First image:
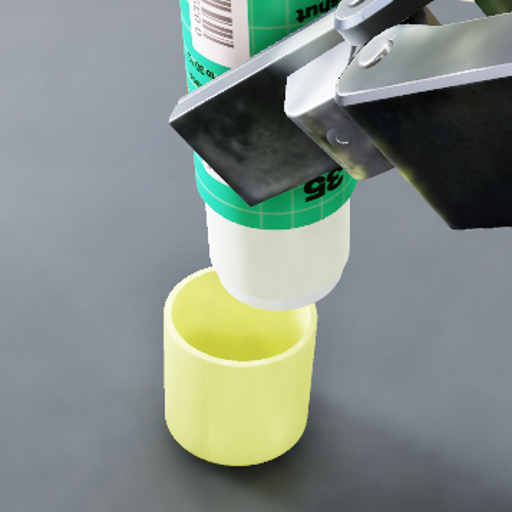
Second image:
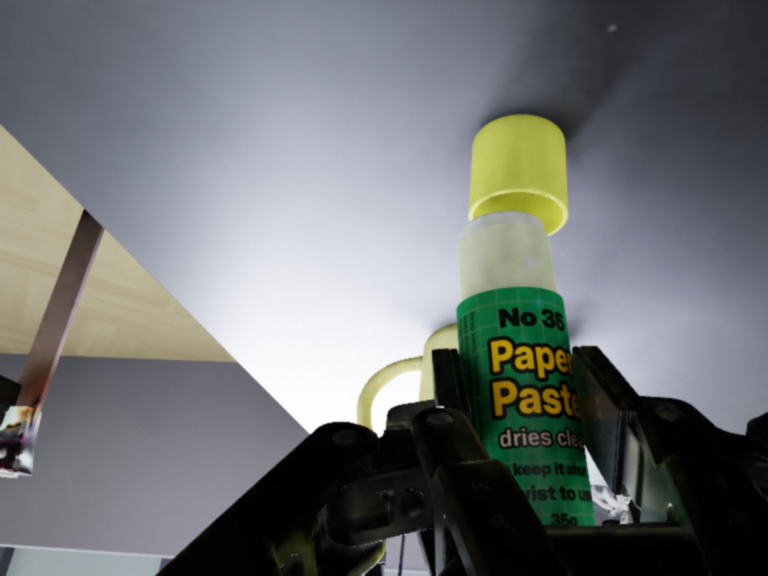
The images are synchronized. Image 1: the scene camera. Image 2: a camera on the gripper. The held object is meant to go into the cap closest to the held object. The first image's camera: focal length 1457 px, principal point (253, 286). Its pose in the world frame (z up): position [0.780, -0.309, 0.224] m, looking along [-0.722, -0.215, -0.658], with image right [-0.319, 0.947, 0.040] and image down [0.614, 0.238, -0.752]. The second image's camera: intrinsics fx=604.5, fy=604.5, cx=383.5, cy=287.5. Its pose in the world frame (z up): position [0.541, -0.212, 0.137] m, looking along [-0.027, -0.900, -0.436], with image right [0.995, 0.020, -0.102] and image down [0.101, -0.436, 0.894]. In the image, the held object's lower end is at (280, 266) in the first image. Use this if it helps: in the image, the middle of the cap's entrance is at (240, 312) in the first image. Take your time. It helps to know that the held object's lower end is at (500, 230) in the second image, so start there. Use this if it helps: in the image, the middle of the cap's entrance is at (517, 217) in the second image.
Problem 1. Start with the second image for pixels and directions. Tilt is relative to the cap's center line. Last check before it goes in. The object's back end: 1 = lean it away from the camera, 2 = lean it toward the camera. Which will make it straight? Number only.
2
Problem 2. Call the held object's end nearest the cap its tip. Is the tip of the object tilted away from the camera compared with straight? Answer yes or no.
no
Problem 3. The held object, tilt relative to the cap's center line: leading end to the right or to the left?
Left
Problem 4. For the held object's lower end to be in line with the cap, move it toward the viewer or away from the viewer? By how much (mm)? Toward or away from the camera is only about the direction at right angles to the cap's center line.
Away, 7 mm
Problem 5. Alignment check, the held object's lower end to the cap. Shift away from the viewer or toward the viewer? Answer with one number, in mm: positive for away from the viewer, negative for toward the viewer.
7
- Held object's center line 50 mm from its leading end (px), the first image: (272, 64)
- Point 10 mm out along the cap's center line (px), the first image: (242, 274)
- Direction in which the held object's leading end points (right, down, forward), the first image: [0.04, 0.68, 0.73]
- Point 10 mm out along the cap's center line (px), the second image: (517, 245)
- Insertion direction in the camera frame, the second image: [0.10, -0.89, 0.44]
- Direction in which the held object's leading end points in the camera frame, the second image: [-0.02, -0.92, 0.40]
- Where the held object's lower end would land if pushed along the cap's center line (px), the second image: (501, 205)
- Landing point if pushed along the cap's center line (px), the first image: (277, 300)
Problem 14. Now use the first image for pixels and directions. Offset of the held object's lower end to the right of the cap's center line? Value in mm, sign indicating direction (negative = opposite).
7
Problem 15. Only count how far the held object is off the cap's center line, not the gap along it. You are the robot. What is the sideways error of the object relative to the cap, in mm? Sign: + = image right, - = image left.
+7 mm
